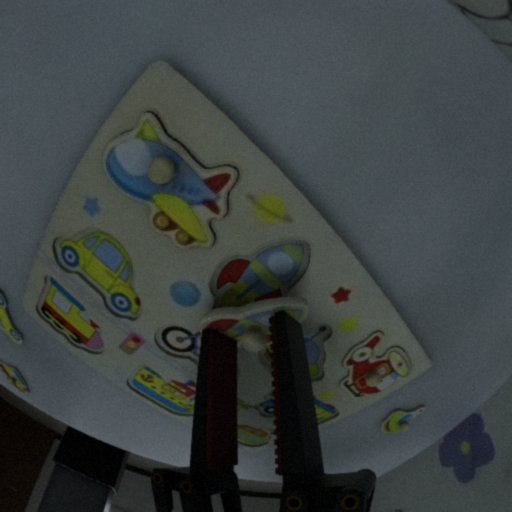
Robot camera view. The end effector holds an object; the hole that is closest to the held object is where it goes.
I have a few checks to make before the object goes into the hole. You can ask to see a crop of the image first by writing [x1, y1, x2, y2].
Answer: [110, 180, 350, 420]
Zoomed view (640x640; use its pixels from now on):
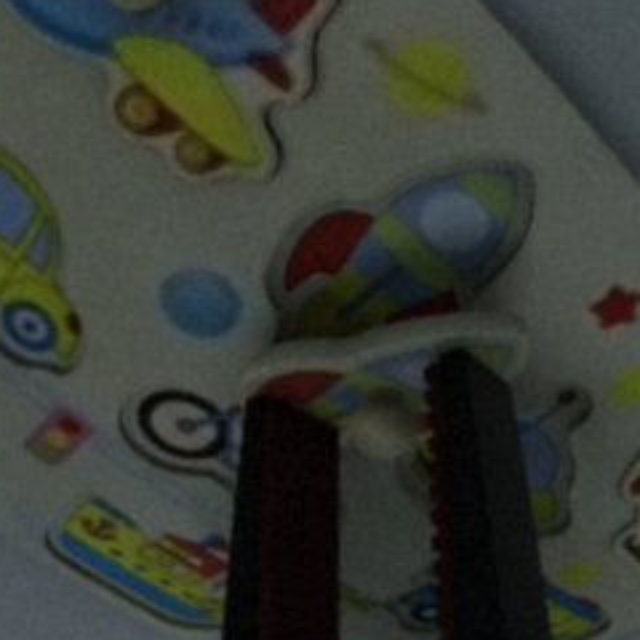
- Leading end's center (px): (373, 380)
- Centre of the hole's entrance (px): (395, 277)
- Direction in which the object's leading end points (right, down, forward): [0.00, -0.78, 0.63]
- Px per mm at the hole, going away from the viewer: 3.9
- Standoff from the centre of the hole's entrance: 20.0 mm
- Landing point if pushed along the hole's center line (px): (376, 322)
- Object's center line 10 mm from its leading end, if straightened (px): (371, 414)
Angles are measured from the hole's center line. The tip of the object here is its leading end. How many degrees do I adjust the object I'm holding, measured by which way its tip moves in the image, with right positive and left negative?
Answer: 2°
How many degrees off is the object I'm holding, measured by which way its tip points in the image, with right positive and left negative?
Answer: -2°
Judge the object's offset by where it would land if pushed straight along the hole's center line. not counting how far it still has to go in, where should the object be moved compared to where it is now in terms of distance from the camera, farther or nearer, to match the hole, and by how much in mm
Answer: nearer, 12.0 mm
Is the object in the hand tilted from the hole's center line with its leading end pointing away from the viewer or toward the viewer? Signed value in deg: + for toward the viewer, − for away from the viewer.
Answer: +25
